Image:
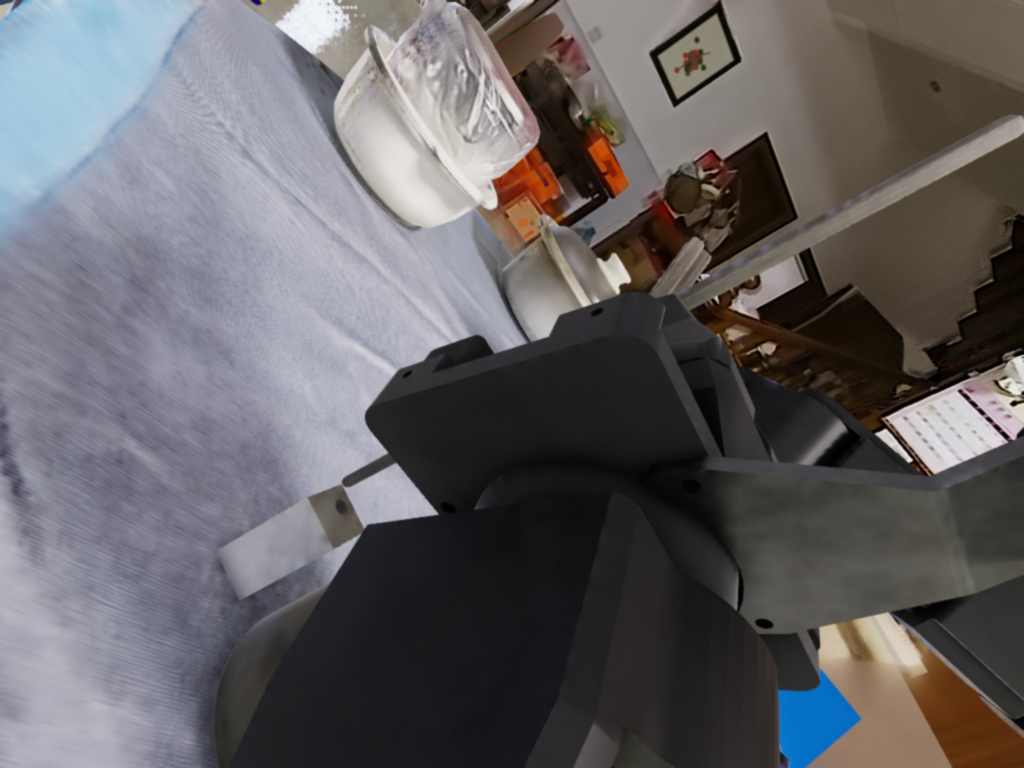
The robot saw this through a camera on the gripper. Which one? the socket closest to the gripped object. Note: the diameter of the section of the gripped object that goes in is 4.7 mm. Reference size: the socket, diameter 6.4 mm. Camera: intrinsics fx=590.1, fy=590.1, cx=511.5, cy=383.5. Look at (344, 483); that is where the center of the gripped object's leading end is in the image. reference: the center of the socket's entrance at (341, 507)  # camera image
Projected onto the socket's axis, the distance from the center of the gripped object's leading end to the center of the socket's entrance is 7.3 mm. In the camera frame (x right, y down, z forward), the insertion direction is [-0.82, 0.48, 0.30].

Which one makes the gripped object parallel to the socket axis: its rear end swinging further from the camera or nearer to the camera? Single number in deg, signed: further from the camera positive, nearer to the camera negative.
-7
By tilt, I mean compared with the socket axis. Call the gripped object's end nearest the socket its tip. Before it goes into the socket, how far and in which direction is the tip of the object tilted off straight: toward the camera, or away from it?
7° toward the camera
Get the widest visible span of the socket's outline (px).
17
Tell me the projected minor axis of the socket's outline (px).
11
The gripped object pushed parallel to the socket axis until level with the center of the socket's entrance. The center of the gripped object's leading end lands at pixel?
(330, 491)
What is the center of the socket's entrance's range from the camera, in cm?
24.0 cm
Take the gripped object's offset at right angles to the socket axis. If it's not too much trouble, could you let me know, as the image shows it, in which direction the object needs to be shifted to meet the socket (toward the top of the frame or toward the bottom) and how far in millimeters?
Toward the bottom of the frame, 7.4 mm
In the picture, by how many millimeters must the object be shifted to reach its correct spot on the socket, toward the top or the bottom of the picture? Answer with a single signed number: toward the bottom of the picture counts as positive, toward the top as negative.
+7.4 mm
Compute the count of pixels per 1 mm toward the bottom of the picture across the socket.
2.6
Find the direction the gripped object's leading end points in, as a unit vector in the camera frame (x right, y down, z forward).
[-0.87, 0.47, 0.18]
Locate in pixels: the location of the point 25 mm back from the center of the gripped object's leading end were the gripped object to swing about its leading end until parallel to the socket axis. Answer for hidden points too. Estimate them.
(394, 454)
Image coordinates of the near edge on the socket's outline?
(337, 510)
